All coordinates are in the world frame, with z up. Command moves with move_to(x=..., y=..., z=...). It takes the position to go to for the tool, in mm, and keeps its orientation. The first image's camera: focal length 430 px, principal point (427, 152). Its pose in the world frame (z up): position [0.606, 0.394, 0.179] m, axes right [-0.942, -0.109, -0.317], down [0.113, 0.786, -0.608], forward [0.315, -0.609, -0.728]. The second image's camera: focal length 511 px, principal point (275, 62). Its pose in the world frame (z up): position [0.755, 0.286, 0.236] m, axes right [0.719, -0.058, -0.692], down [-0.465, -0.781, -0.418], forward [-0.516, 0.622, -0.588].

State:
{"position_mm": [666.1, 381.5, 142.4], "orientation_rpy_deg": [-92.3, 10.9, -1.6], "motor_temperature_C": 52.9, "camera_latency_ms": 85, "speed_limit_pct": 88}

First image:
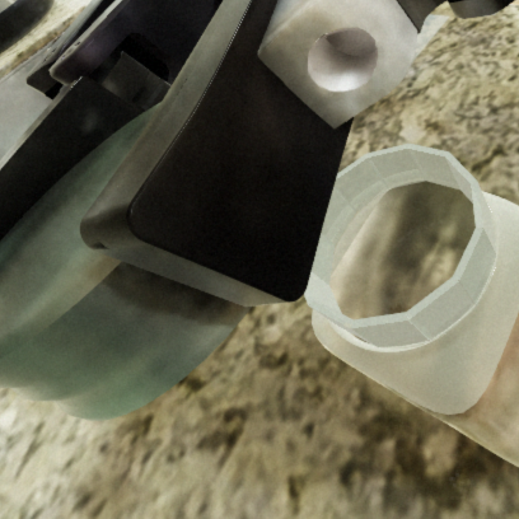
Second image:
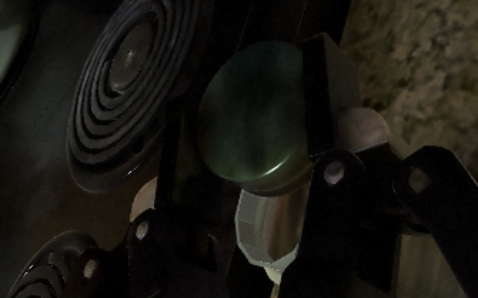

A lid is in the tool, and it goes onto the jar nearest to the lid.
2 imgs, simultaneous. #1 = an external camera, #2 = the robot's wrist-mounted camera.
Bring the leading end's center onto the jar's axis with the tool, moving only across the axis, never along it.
move_to(x=643.9, y=367.0, z=142.4)
